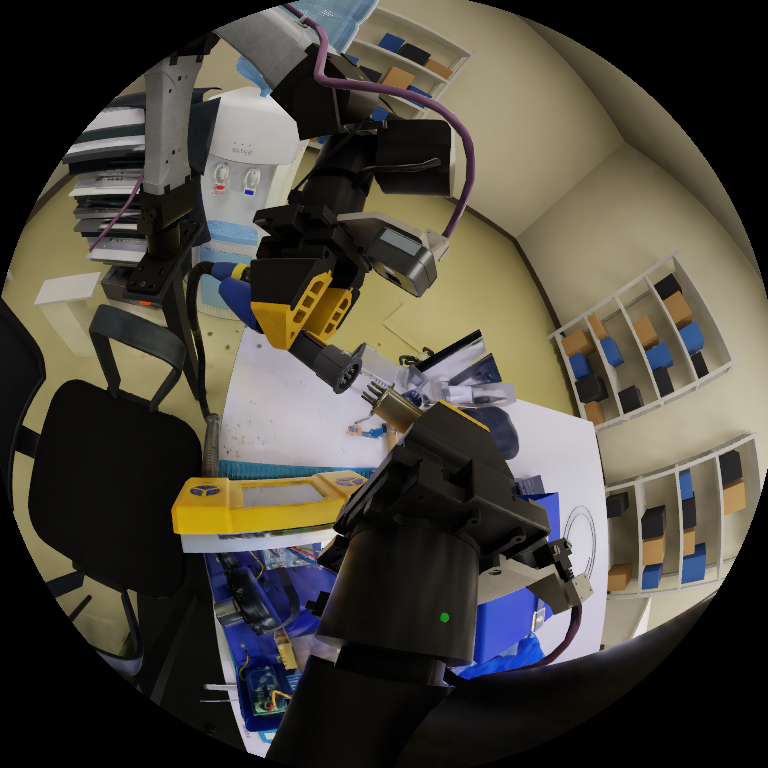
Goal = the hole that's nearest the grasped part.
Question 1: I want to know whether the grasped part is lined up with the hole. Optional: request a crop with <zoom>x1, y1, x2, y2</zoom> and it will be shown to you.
<zoom>310, 320, 440, 450</zoom>
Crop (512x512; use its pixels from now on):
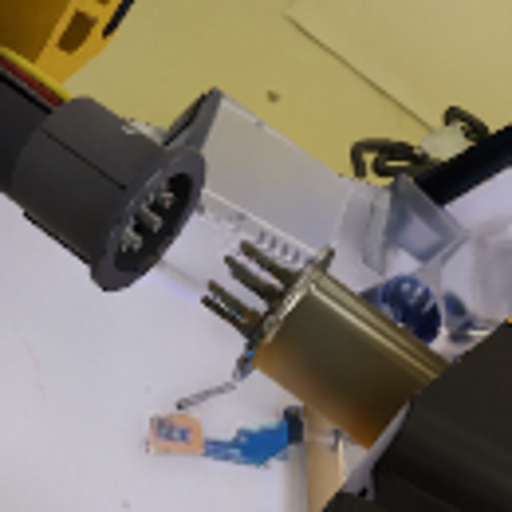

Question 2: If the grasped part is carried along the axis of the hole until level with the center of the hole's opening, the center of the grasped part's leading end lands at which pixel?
(159, 223)

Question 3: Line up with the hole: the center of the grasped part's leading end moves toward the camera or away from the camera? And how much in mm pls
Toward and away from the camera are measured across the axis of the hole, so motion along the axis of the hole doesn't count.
1.9 mm toward

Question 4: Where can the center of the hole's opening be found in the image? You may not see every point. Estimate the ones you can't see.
(154, 224)

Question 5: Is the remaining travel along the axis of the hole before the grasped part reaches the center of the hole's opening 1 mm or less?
No

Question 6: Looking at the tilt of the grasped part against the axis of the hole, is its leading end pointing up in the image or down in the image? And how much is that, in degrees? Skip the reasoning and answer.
1° up

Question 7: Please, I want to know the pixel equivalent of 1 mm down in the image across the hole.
5.6

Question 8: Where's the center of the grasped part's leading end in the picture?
(223, 269)

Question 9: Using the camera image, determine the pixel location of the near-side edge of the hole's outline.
(137, 211)

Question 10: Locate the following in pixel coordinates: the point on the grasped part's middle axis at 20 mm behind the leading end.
(314, 337)

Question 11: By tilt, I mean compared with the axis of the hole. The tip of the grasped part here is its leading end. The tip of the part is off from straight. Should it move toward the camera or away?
away

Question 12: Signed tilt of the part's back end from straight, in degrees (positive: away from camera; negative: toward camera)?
+5°
